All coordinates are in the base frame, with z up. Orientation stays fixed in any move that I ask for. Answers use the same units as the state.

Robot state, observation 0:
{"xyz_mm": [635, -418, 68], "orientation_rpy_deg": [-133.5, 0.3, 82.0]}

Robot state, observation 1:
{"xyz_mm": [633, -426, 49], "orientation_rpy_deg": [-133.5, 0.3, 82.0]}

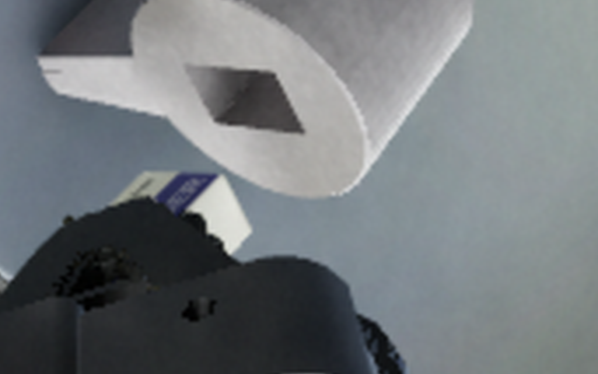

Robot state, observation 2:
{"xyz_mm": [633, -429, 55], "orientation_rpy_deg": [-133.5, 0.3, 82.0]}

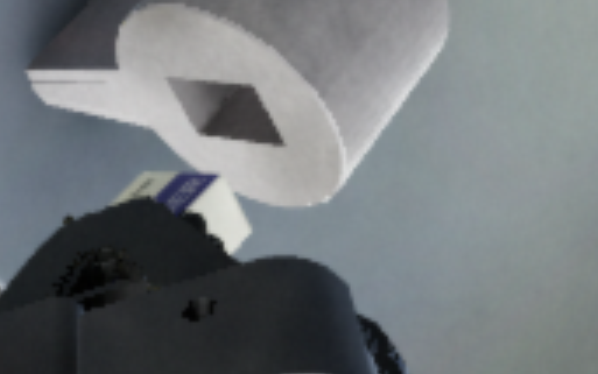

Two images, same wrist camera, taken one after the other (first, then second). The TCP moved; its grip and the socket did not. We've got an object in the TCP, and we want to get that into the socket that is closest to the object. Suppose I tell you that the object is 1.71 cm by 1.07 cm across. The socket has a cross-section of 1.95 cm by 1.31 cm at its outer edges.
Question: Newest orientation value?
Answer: [-133.5, 0.3, 82.0]
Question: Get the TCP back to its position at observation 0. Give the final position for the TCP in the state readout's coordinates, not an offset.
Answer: [635, -418, 68]
